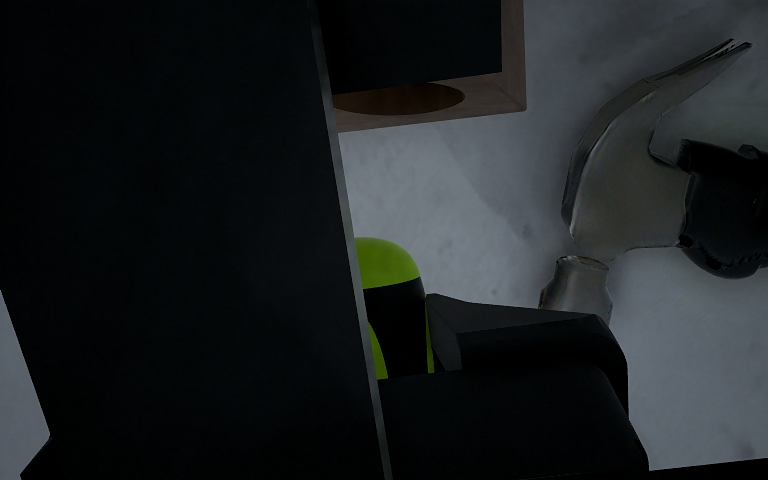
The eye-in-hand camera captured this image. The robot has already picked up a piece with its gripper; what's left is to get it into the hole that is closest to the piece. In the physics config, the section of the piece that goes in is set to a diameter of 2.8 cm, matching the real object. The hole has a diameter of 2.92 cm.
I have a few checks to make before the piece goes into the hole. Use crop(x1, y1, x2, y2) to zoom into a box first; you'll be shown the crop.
crop(220, 0, 540, 320)
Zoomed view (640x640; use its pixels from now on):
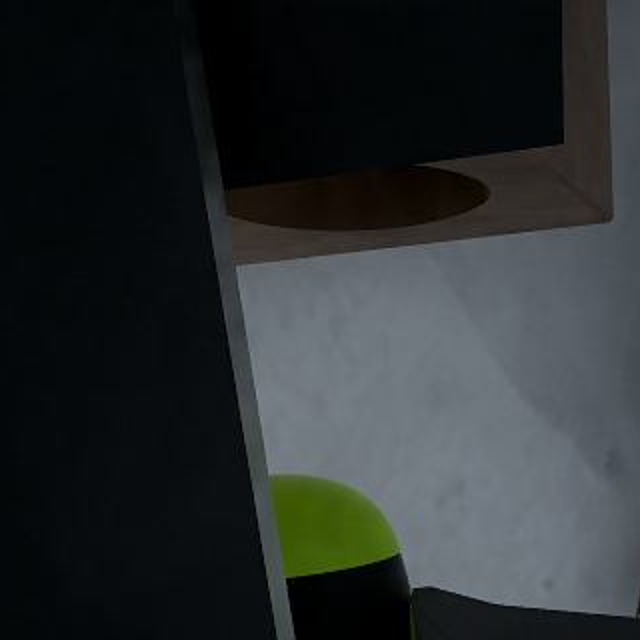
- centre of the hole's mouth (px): x=351, y=199
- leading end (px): x=272, y=474
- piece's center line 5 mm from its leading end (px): x=278, y=520
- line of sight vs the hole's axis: 76°
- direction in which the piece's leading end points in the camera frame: [-0.11, -0.99, -0.08]
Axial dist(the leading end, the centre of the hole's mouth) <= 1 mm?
no
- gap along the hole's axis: 2.9 cm
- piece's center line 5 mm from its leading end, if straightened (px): x=273, y=521
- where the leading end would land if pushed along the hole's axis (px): x=268, y=210
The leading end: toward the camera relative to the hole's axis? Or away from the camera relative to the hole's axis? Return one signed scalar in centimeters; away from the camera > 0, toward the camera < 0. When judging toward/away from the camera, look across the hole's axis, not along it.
0.4
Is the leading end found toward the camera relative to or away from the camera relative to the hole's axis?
away
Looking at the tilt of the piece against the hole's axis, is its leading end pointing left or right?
left
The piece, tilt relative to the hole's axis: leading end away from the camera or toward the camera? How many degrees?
toward, 8°
